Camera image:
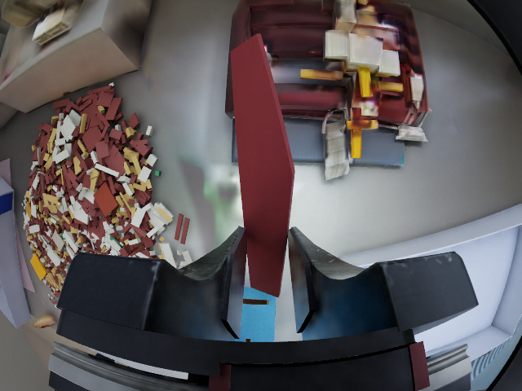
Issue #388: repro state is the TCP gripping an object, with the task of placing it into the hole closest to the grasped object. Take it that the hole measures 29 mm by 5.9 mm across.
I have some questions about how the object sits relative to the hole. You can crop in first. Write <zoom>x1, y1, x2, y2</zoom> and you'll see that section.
<zoom>190, 180, 340, 330</zoom>
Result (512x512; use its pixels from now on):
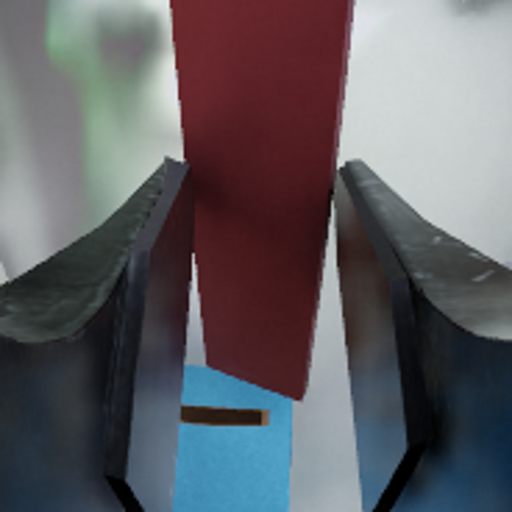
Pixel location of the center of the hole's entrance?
(212, 416)
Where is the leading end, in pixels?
(256, 379)
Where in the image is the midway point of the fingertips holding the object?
(260, 155)
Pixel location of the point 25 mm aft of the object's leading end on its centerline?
(255, 334)
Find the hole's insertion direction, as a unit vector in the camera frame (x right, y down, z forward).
[0.01, 0.83, 0.56]
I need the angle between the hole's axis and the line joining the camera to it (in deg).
30.2 deg
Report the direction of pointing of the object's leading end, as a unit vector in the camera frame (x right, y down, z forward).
[0.02, 0.76, 0.65]
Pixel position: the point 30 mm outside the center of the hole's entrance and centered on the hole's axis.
(208, 360)
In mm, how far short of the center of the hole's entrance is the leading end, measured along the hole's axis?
28 mm
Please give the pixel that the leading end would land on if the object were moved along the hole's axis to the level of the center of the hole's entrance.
(255, 428)
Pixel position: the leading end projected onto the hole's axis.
(208, 365)
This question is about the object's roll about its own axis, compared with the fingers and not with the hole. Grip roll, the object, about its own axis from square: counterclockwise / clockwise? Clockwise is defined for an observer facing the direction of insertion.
clockwise
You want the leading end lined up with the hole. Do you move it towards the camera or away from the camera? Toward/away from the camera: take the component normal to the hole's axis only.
away
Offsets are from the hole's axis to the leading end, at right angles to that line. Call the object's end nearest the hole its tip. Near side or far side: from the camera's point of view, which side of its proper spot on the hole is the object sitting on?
Near side
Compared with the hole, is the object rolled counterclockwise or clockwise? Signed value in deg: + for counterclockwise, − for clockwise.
-20.1
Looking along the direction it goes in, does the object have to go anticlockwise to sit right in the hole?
Yes
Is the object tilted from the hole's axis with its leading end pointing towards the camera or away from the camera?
away
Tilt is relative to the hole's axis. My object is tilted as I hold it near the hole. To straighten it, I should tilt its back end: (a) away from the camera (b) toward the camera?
a
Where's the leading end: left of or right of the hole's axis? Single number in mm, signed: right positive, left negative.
12
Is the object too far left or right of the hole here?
right
